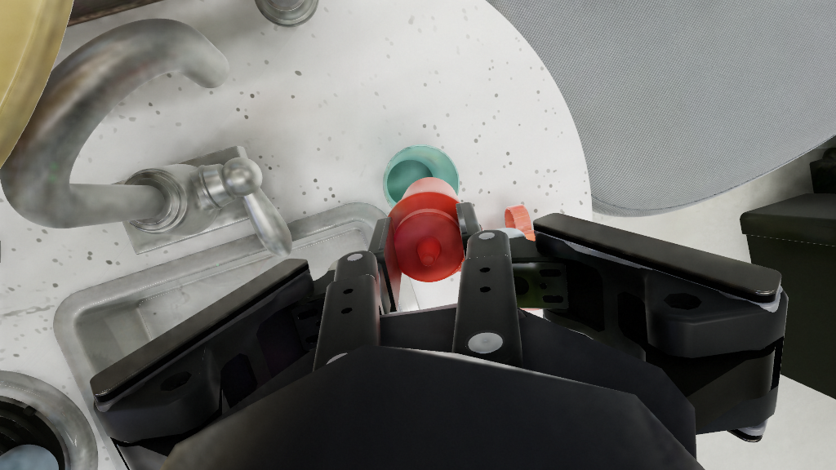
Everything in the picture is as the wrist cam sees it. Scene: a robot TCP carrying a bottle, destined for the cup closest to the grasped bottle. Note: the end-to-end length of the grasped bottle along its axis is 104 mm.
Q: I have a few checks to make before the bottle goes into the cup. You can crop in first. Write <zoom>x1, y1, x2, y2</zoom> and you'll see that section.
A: <zoom>350, 90, 520, 260</zoom>
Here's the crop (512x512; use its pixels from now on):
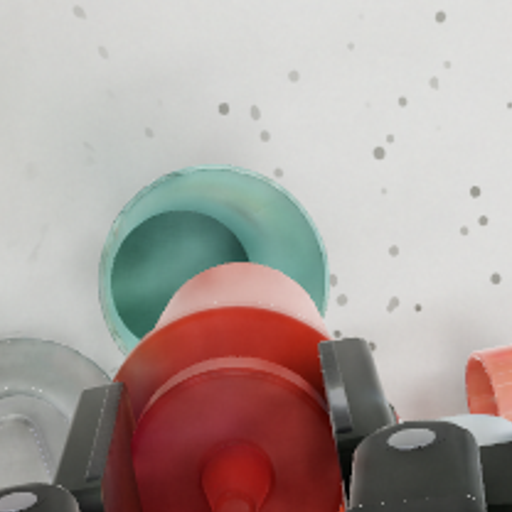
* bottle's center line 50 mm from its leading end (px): (238, 404)
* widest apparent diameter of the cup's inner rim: 223 px
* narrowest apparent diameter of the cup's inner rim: 219 px
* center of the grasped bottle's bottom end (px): (241, 344)

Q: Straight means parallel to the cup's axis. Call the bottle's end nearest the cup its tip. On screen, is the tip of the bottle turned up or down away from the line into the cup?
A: up
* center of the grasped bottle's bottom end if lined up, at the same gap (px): (235, 281)

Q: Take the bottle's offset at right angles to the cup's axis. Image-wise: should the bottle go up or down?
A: Up
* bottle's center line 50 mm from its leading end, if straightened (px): (290, 359)

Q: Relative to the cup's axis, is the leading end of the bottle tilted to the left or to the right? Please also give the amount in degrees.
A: right, 9°
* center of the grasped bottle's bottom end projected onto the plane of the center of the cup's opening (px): (220, 338)
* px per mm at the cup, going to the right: 4.8
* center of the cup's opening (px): (215, 281)
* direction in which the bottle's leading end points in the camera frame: [0.03, -0.25, 0.97]
